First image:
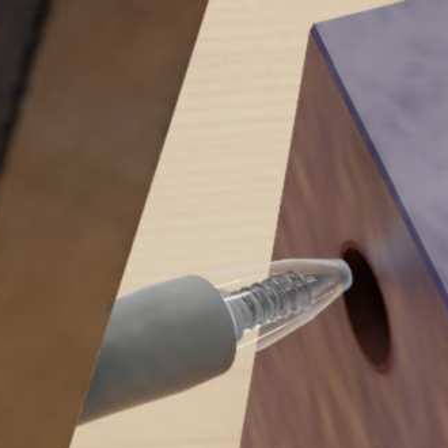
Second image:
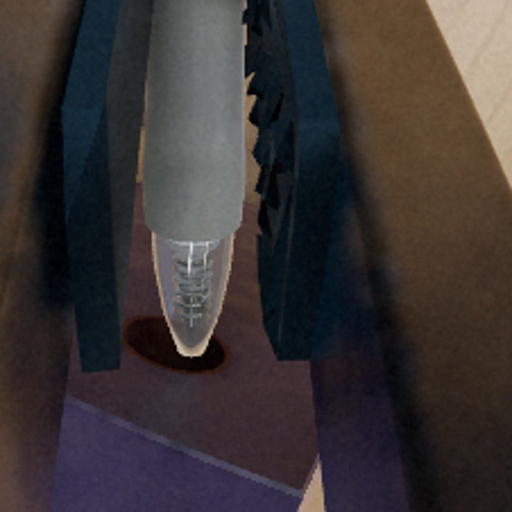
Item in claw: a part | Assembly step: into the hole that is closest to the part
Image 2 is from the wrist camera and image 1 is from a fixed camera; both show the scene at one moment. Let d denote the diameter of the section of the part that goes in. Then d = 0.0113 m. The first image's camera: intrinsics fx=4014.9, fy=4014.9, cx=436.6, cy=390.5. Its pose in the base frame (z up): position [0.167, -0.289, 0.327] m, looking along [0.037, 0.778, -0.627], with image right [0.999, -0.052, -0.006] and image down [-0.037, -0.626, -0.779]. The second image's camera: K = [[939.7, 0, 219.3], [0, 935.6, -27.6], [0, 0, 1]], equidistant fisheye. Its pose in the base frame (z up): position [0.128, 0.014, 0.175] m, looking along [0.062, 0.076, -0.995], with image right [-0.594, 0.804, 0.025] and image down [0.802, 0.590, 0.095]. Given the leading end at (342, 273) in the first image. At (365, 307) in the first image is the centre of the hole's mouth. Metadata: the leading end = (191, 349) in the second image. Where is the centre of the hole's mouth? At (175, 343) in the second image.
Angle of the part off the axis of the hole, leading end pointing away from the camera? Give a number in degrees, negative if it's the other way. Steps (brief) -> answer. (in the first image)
If it were straight, the part would be seen about 72° from end-on
It's seen about 58° from end-on
Its tail end leans 72 - 58 = 14° closer to the camera, so its leading end points farther from the camera
Final answer: 14
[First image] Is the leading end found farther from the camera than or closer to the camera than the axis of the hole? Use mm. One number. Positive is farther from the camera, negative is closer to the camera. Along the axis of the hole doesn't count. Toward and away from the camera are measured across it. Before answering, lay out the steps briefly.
The first image: leading end at (342, 273), hole at (365, 307)
The second image: leading end at (191, 349), hole at (175, 343)
Let g be the gap along the axis, d the offset away from the first image's camera, and s the offset downward in the first image
s ≈ -4.0 mm
In the first image it looks 1.3 mm out along the axis: 0.95 g + 0.3 d = 1.3
In the second image it looks 2.1 mm across the axis (right is positive): 0.69 d - 0.72 s = 2.1
Solving: g = 1.7 mm, d = -1.1 mm
Final answer: -1.1
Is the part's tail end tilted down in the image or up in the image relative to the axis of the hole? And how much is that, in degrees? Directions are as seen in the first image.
4° down
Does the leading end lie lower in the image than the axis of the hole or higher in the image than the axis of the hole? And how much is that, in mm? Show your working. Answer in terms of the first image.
Leading end at (342, 273), hole at (365, 307)
Gap along the axis ≈ 1.8 mm
Pushed straight in, it lands at (358, 269)
Its miss has a component of 38.5 px up in the image
Scale that way ≈ 9.54 px/mm
Offset = 38.5 / 9.54 = 4.0 mm
Final answer: 4.0 mm higher
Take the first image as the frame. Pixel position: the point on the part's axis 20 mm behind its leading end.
(187, 331)
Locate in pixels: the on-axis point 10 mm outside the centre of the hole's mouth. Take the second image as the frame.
(195, 274)
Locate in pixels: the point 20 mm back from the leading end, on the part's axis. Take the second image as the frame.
(192, 201)
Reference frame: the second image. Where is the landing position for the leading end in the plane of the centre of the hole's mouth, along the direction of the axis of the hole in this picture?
(187, 361)
